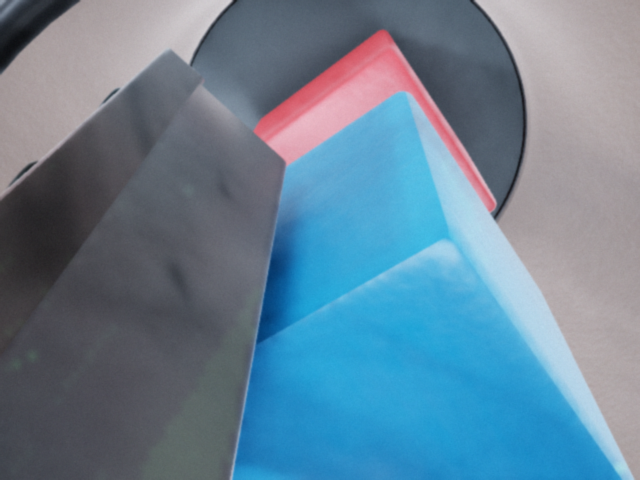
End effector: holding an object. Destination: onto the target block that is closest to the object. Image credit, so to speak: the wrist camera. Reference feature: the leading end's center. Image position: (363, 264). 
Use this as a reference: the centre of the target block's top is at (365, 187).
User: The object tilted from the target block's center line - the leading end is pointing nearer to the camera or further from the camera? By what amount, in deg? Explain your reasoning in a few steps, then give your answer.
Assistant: If it were straight, the object would be seen about 26° from end-on
It's seen about 32° from end-on
Its back end leans 32 - 26 = 6° further from the camera, so its leading end points nearer to the camera
So: 6° nearer

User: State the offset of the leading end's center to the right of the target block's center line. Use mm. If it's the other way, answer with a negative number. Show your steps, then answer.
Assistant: Leading end at (363, 264), target block at (365, 187)
Gap along the axis ≈ 30.6 mm
Pushed straight on, it lands at (361, 188)
Its miss has a component of 3.8 px to the left
Scale that way ≈ 5.61 px/mm
Offset = 3.8 / 5.61 = 0.7 mm
So: -0.7

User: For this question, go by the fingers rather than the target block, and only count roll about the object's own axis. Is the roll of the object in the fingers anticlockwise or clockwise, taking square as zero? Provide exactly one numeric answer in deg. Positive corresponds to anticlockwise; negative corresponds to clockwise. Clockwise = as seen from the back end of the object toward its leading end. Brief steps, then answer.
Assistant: Across its leading end, its midline runs from (261, 323) to (479, 196)
Square in the fingers, that would run from (275, 336) to (466, 179)
So it's rolled about 10° clockwise
So: -10

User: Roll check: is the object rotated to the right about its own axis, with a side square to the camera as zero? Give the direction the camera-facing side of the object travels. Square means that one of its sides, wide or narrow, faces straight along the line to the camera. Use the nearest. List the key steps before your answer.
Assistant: Across its leading end, its midline runs from (261, 323) to (479, 196)
Square to the camera, that would run from (234, 271) to (496, 257)
So it's rolled about 31° to the left
So: No
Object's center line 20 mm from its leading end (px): (368, 364)
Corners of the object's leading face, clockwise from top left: (178, 235), (405, 82), (542, 292), (331, 399)
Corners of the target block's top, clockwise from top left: (228, 165), (392, 44), (501, 208), (342, 305)
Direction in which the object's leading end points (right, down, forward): [0.03, -0.49, 0.87]
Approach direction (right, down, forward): [0.06, -0.40, 0.91]
